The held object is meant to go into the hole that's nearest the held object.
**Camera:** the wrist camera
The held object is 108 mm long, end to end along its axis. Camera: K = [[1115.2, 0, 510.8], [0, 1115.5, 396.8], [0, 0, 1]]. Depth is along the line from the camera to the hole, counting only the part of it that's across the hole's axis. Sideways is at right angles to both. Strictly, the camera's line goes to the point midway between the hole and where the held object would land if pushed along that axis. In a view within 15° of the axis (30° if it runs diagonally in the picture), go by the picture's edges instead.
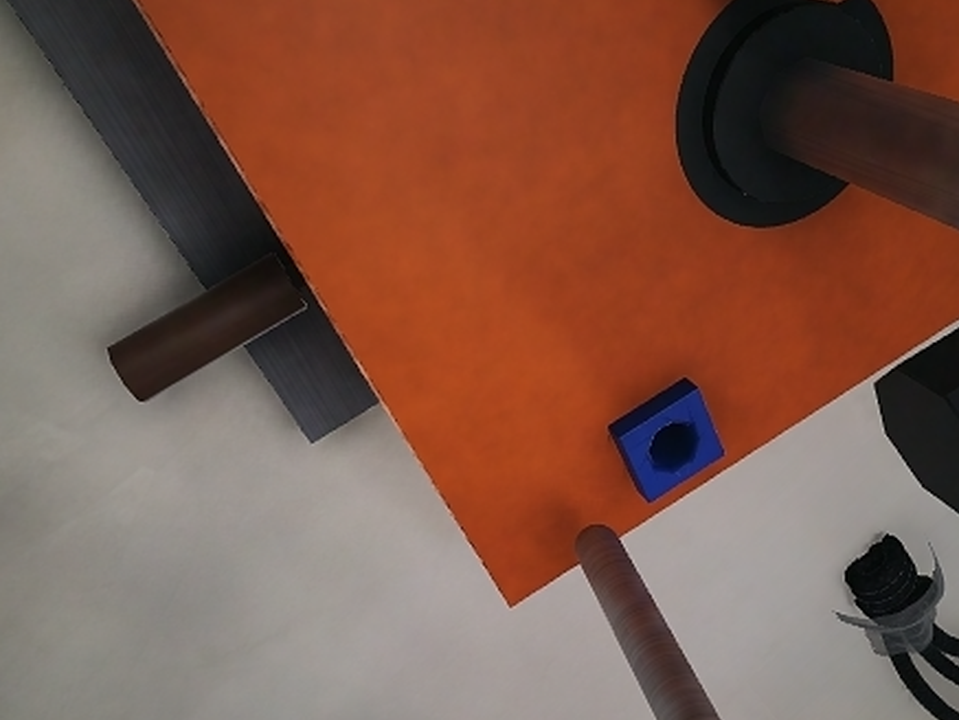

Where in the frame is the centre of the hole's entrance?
(673, 447)

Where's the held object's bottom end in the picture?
(590, 534)

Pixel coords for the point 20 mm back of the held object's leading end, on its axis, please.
(628, 605)

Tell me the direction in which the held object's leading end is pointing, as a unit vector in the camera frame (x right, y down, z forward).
[-0.24, -0.47, 0.85]

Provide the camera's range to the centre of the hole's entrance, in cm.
20.3 cm

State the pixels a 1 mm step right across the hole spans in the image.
5.6

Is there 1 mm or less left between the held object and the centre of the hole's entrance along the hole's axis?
No

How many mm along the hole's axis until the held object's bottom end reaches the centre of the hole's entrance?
5.5 mm

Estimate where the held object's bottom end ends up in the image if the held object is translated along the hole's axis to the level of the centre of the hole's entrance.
(577, 517)

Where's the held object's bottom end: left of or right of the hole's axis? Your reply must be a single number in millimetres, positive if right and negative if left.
-21.3

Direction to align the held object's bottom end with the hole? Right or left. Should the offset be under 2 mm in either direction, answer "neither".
Right

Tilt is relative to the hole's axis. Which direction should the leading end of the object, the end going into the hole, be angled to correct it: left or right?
left
